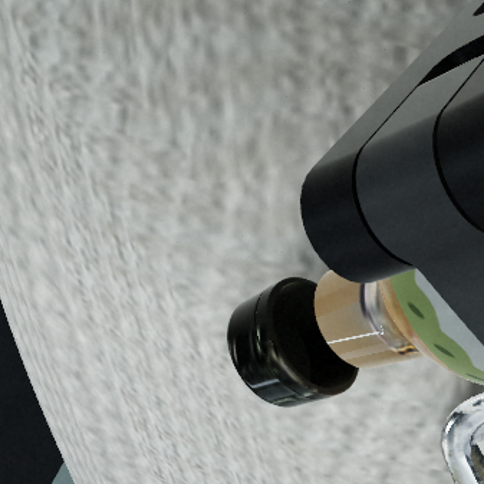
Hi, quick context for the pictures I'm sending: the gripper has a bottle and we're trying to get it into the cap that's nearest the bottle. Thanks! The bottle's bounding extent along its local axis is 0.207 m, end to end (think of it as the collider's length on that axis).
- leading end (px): [355, 317]
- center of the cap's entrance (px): [315, 334]
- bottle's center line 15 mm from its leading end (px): [397, 302]
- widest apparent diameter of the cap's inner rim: 116 px
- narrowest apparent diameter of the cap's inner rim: 71 px
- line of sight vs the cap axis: 49 degrees
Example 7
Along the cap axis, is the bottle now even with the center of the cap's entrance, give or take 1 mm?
no
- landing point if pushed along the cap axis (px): [320, 332]
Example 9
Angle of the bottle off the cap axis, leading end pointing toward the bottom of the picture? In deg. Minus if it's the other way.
-2
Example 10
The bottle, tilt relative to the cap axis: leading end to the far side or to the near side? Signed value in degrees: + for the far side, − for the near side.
6
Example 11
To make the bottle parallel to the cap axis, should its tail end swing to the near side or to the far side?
far side
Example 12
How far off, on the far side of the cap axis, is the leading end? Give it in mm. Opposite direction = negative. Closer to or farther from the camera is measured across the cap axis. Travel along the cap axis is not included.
1.9
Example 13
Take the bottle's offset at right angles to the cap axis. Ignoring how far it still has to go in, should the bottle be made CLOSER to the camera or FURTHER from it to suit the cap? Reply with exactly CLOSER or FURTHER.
CLOSER
